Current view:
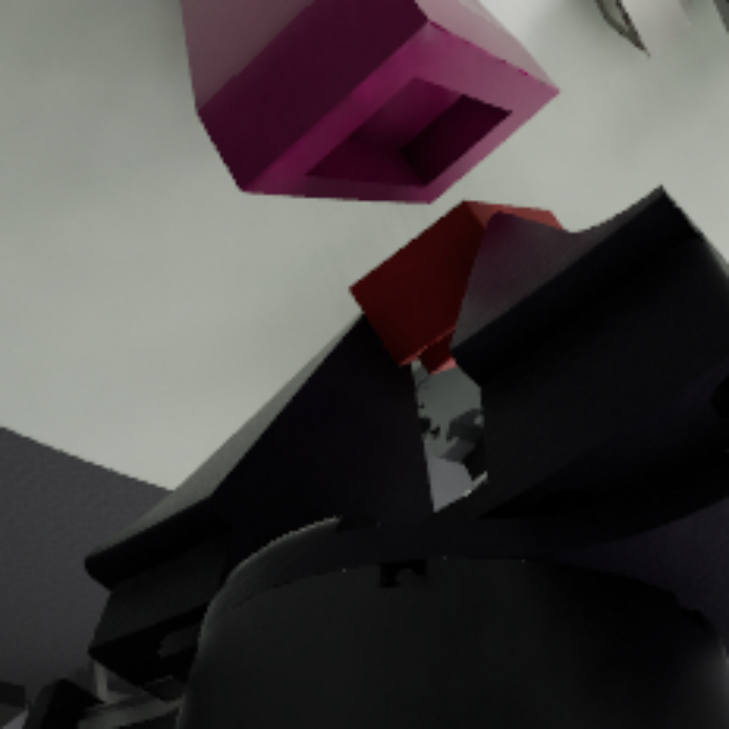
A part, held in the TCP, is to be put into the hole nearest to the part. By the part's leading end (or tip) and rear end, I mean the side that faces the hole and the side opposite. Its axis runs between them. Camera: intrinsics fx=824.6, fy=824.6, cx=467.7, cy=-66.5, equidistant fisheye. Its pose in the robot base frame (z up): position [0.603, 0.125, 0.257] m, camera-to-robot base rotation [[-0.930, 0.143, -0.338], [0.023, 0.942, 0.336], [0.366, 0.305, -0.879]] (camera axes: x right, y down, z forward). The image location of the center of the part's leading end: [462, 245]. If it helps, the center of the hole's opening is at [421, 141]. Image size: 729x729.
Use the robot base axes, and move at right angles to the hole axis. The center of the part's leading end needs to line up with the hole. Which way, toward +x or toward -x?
-x
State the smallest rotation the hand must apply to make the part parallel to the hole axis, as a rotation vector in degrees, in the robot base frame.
[0, -2, 1]
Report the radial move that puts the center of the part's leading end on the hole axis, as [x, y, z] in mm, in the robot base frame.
[-7.0, -1.6, -1.4]
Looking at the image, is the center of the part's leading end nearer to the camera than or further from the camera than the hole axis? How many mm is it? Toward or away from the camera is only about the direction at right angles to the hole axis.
Can't tell exactly from this view: probably between 9.0 mm nearer and 2.0 mm further. A closer look or another angle would help.
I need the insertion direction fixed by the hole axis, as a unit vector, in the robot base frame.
[0.28, -0.48, -0.83]
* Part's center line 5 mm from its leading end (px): [473, 262]
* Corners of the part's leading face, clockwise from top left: [346, 288], [463, 199], [550, 209], [460, 278]
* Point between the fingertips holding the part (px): [446, 275]
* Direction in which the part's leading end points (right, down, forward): [-0.55, -0.67, 0.49]
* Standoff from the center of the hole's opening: 27.8 mm
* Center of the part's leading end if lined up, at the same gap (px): [487, 229]
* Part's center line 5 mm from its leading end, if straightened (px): [474, 262]
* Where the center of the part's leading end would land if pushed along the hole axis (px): [396, 155]
